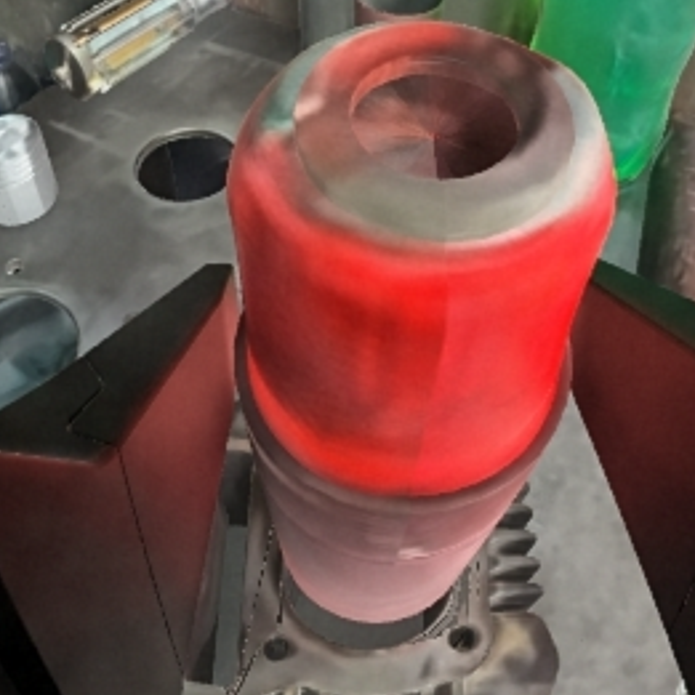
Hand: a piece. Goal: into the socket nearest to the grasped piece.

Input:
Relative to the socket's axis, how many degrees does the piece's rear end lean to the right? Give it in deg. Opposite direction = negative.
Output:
0
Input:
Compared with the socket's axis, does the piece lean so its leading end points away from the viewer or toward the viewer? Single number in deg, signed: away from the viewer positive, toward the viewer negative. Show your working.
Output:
Leading end at (375, 533)
50 mm back along its center line: (386, 464)
If it were straight, that would be at (389, 447)
The difference has a component of 17.0 px toward the viewer
At about 4.66 px/mm, that's 17.0 / 4.66 = 3.6 mm
Its rear end leans asin(3.6 / 50) = 4° that way, so its leading end points away from the viewer
Answer: 4
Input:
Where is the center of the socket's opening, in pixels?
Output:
(368, 569)
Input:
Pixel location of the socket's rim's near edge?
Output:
(353, 648)
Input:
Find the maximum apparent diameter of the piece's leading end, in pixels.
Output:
187
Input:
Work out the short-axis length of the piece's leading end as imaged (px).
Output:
172
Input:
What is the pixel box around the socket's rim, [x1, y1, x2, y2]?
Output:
[283, 494, 451, 647]
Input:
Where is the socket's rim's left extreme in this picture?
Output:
(284, 554)
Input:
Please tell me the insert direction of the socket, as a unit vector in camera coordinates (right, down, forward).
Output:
[-0.02, 0.74, 0.67]
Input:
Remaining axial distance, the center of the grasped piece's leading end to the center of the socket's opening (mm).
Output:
Hard to tell at this size: roughly 22 to 46 mm. A closer look would help.
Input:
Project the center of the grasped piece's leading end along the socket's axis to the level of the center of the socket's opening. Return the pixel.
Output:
(368, 568)
